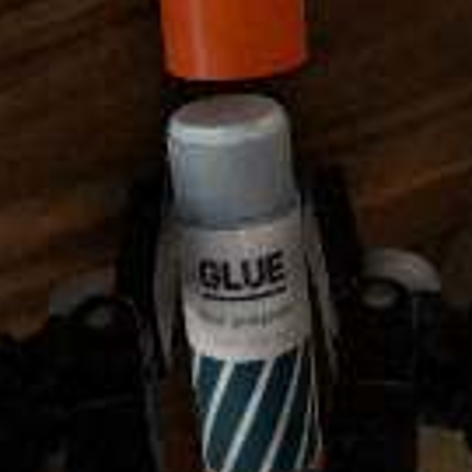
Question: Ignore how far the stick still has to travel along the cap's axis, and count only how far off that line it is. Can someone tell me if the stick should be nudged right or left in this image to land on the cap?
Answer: It should be nudged right.
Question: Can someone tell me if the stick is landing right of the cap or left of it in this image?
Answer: It's landing left of it.
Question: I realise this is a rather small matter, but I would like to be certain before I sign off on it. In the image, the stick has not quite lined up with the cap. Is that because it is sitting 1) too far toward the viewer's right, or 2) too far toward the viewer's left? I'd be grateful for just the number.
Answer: 2
